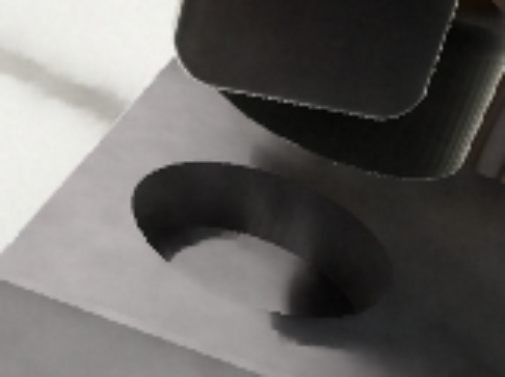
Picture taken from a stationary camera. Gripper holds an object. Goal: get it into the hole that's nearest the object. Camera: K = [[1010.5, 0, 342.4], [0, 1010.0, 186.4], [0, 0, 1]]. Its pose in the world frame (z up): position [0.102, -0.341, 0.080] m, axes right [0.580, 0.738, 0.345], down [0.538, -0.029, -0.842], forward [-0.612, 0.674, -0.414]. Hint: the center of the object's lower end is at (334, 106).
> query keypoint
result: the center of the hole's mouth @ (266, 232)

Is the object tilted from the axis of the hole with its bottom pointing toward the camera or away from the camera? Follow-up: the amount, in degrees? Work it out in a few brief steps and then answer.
If it were straight, the object would be seen about 70° from end-on
It's seen about 71° from end-on
Its rear end leans 71 - 70 = 1° away from the camera, so its bottom points toward the camera
So: toward, 1 degree
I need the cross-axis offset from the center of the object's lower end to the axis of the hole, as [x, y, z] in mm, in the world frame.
[-0.7, -2.1, 0.0]
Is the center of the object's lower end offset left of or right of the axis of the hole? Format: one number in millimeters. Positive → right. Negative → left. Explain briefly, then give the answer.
Bottom at (334, 106), hole at (266, 232)
Gap along the axis ≈ 16.2 mm
Pushed straight in, it lands at (284, 234)
Its miss has a component of 18.0 px right
Scale that way ≈ 9.09 px/mm
Offset = 18.0 / 9.09 = 2.0 mm
So: 2.0
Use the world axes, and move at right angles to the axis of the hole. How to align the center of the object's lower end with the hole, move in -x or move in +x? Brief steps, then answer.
Move right ≈ -2.0 mm, along [0.71, 0.71, 0.00]
Move away from the camera ≈ -1.0 mm, along [-0.71, 0.71, 0.00]
x: -2.0 × 0.71 + -1.0 × -0.71 = -0.7 mm
So: -x
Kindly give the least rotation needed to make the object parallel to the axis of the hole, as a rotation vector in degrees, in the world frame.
[2, -1, 0]
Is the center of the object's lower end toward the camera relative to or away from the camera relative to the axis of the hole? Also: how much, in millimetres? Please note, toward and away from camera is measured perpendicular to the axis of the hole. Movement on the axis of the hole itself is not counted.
away, 1.0 mm
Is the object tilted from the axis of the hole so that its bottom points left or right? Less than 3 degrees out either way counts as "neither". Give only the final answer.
neither
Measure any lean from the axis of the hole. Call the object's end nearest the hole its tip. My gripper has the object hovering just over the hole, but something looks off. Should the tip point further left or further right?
Further right.
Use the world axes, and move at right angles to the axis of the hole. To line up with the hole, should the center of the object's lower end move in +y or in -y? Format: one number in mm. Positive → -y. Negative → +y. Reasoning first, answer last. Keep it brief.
Move right ≈ -2.0 mm, along [0.71, 0.71, 0.00]
Move away from the camera ≈ -1.0 mm, along [-0.71, 0.71, 0.00]
y: -2.0 × 0.71 + -1.0 × 0.71 = -2.1 mm
So: 2.1
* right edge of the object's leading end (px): (462, 160)
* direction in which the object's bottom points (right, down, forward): [-0.38, 0.84, 0.40]
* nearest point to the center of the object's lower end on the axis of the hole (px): (315, 102)
